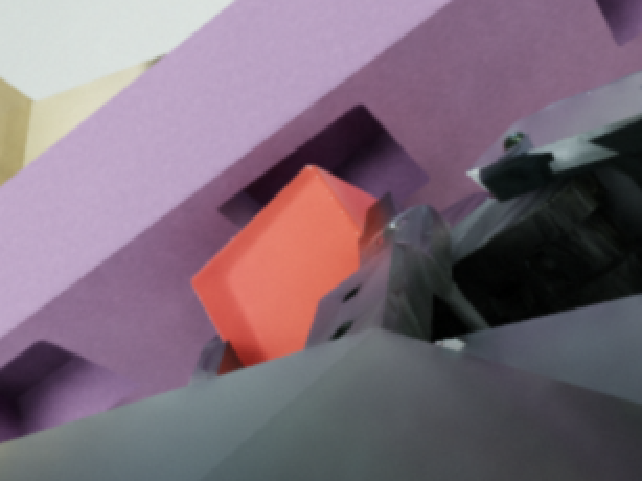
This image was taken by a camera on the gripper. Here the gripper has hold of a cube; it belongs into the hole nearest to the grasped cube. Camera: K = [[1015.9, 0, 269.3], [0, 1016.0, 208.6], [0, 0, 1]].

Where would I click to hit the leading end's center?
[294, 241]
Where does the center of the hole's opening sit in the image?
[328, 194]
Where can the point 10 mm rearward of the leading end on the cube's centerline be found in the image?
[321, 283]
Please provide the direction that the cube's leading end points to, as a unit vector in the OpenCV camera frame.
[-0.45, -0.70, 0.55]
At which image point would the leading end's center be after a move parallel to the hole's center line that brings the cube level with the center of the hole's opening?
[276, 205]
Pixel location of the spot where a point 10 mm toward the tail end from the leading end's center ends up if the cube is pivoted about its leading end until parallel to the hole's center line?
[315, 284]
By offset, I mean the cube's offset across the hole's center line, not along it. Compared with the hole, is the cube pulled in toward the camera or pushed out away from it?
Pulled in
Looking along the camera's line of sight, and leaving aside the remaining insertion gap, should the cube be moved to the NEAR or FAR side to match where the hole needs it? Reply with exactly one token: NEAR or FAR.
FAR
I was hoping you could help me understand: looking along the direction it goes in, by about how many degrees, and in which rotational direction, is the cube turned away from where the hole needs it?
8° counterclockwise
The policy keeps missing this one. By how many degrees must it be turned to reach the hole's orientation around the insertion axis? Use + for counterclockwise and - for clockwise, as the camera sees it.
-8°
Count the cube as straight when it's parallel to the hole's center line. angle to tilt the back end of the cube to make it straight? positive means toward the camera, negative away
+4°
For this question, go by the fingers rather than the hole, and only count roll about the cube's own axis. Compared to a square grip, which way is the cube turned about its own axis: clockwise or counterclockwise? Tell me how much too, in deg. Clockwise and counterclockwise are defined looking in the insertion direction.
Counterclockwise, 8°
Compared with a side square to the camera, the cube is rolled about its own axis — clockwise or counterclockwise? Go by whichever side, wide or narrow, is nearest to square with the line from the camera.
Counterclockwise
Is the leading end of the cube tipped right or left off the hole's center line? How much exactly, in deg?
Left, 6°
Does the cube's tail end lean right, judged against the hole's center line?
Yes
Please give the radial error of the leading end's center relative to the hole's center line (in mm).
10.3 mm
